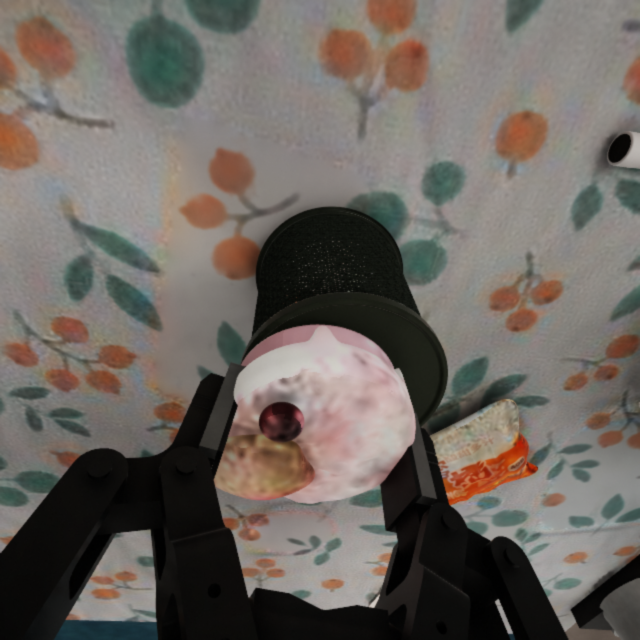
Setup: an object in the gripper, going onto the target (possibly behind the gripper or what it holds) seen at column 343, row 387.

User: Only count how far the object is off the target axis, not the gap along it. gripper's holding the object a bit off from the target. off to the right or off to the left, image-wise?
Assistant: to the left
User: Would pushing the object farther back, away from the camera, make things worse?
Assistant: No
